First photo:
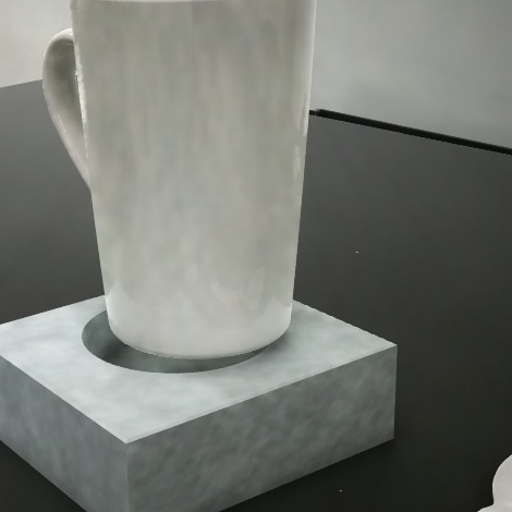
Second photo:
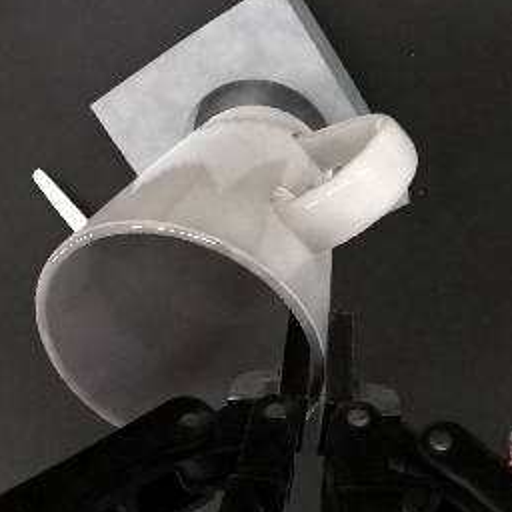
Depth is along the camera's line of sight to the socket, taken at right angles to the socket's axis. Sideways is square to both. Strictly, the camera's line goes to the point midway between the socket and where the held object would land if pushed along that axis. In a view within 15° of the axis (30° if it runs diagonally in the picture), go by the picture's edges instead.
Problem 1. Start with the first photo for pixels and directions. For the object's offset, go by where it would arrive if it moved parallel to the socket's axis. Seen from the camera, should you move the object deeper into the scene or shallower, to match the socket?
Shallower
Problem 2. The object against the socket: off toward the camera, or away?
away
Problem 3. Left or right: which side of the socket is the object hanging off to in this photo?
right
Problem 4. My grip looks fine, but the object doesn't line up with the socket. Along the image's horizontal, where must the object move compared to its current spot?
To the left of it.
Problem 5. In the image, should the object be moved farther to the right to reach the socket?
No
